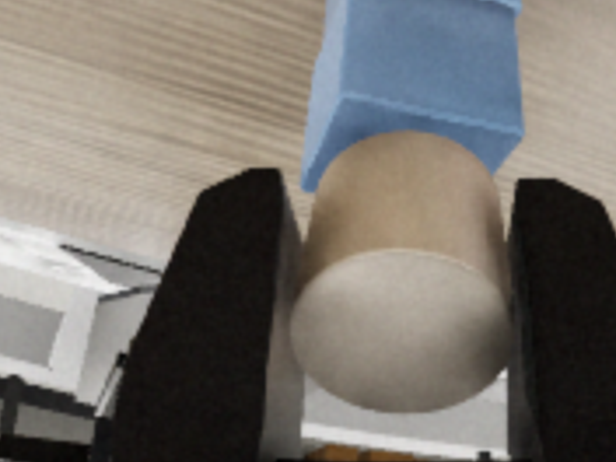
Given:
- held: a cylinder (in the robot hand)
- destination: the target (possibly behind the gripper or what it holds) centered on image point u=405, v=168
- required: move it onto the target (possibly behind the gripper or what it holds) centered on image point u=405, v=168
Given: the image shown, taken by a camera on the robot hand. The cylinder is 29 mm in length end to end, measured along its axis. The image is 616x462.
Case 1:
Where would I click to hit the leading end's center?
x=407, y=210
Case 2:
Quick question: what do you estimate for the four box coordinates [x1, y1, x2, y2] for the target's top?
[296, 98, 528, 222]
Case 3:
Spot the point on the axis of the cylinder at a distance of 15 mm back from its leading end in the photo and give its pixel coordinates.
x=404, y=271
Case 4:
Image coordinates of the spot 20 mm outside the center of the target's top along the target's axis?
x=404, y=283
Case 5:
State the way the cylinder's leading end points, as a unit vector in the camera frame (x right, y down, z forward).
[0.03, -0.49, 0.87]
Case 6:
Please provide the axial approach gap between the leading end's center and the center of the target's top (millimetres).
7.6 mm
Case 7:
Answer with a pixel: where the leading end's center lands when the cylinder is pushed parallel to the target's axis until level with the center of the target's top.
x=407, y=168
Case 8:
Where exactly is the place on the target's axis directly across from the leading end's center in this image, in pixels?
x=405, y=209
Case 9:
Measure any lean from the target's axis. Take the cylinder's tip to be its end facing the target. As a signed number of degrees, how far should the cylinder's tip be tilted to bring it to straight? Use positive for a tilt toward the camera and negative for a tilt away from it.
+26°
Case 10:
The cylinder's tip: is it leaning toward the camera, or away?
away
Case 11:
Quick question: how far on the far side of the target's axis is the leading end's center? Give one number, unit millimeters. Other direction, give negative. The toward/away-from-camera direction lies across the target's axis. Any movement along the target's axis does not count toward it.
0.1
